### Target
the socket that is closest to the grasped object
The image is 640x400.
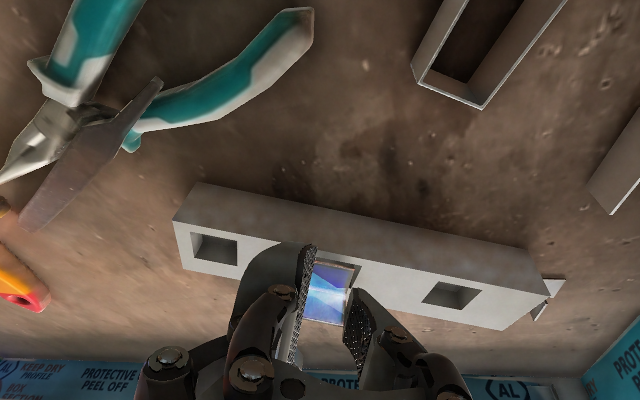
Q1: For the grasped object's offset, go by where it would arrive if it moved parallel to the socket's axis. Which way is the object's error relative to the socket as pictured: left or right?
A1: Left

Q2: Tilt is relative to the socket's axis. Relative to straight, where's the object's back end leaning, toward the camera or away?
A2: It's leaning toward the camera.

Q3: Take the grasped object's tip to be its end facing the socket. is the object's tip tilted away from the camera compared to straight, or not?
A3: yes

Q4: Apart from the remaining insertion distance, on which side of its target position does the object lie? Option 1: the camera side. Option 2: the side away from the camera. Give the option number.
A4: 1

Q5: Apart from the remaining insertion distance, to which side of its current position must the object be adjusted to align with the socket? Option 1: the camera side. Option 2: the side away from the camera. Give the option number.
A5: 2

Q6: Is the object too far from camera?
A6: No
